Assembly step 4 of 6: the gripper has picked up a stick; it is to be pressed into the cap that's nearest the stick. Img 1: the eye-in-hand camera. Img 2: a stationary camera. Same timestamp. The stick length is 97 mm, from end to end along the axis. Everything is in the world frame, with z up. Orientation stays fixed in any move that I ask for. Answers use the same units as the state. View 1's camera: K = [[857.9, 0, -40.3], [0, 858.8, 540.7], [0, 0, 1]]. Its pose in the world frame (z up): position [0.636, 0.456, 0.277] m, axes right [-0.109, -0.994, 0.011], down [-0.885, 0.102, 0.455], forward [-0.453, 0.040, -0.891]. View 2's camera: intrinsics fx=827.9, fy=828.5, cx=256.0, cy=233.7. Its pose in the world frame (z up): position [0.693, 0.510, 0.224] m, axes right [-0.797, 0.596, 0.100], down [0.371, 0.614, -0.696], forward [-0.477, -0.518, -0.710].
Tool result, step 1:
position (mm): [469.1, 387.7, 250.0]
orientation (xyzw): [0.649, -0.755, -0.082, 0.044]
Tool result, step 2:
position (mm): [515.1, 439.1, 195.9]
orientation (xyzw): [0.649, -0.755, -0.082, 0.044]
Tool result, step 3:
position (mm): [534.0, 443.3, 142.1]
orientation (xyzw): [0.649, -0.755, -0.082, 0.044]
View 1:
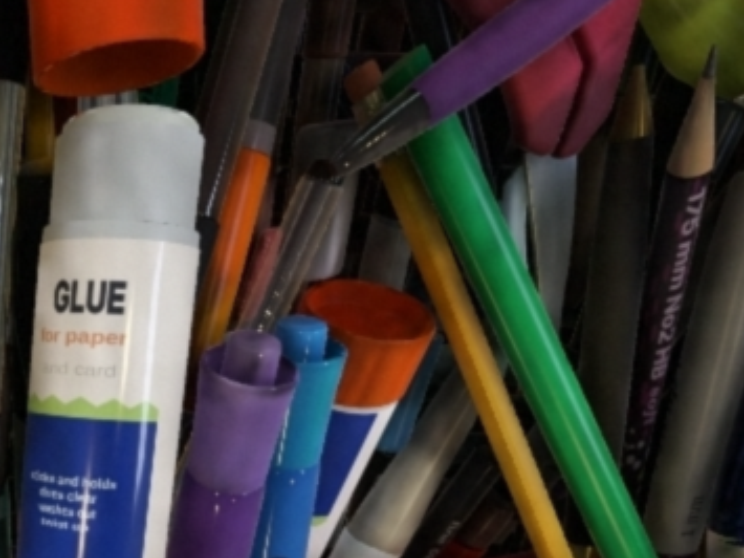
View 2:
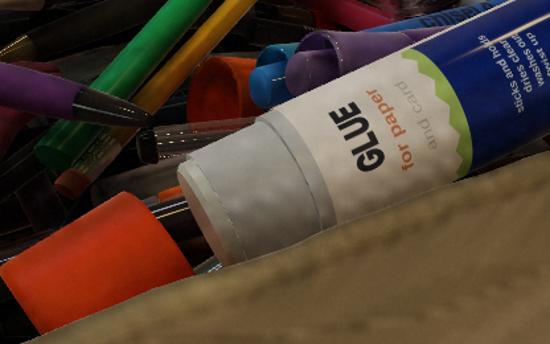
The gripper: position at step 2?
[515.1, 439.1, 195.9]
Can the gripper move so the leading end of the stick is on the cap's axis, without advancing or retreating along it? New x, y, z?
[533.9, 444.8, 141.7]
